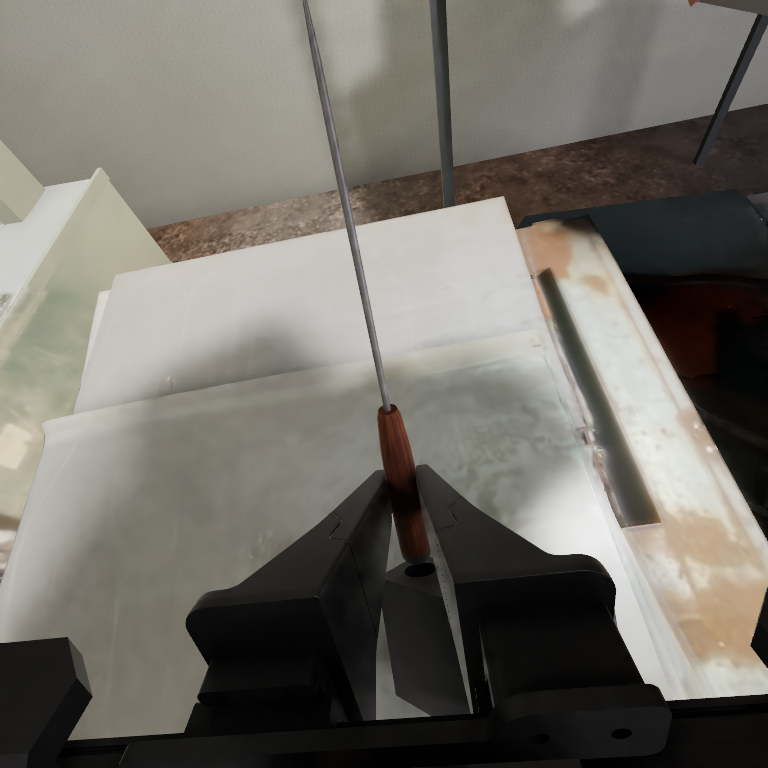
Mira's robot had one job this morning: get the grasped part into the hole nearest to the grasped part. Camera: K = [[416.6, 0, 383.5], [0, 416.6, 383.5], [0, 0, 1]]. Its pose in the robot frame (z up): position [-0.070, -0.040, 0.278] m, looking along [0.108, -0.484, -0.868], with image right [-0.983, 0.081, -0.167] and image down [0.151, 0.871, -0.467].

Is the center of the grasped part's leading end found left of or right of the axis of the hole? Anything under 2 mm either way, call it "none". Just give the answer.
none

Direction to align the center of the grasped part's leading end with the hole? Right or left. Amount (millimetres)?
0.4 mm right

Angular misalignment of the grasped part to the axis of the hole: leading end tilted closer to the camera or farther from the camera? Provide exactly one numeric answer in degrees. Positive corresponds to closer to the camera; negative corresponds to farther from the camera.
-32

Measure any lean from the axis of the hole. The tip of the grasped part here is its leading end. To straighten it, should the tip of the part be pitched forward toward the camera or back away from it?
The tip should be pitched forward toward the camera.

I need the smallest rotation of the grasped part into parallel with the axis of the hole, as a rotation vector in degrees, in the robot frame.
[32, 1, 1]

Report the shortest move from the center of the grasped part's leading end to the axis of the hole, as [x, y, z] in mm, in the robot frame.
[-0.5, 0.7, 1.3]

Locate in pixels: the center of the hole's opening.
(420, 569)

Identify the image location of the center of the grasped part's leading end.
(416, 553)

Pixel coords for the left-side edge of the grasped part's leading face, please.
(402, 556)

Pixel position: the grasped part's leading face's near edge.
(419, 566)

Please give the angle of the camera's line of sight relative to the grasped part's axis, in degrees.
37

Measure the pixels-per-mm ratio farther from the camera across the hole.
1.1

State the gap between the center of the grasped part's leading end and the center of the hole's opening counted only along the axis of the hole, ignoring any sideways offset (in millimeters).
5.6

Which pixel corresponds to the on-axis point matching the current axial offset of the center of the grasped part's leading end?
(418, 555)

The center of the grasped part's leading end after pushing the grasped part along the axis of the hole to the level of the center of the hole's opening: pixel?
(419, 568)
